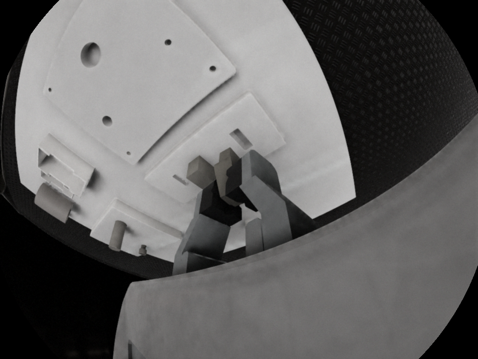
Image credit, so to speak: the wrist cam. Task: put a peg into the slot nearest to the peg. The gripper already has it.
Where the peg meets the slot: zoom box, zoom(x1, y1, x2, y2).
zoom(180, 90, 280, 190)
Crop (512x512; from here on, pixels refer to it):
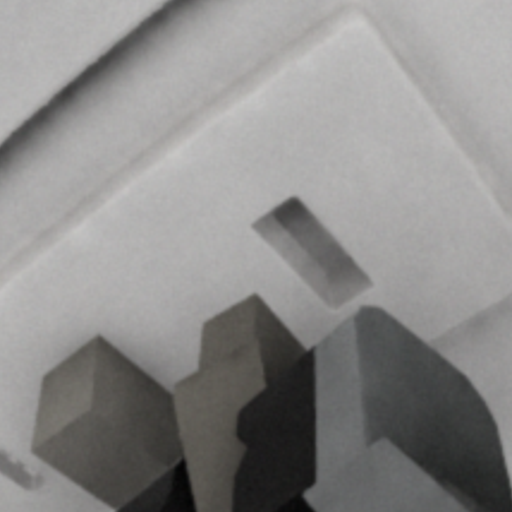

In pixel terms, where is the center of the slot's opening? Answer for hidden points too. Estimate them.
x=314, y=257

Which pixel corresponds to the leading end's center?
x=280, y=364

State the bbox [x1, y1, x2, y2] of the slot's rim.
[249, 195, 375, 313]

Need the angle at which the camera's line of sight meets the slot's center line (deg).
35°

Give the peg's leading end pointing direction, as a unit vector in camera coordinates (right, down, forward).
[-0.02, -0.73, 0.68]

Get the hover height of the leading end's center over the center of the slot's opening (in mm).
31.2 mm

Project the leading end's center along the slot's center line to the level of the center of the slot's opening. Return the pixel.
x=263, y=210

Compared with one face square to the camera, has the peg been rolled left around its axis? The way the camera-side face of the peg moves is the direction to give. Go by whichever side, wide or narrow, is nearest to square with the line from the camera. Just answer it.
Yes

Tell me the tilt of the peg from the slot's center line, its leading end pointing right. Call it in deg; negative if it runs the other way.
4

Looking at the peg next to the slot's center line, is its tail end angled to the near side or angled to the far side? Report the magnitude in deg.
Near side, 1°

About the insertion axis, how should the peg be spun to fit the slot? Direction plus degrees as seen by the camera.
CCW 3°

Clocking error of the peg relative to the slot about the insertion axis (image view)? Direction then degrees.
CW 3 deg

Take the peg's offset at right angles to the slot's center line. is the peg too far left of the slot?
yes

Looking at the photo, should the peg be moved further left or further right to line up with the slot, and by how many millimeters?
Further right, 6.0 mm

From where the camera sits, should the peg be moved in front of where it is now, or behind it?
behind

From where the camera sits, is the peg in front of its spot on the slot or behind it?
in front

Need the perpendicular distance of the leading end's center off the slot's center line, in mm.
10.5 mm
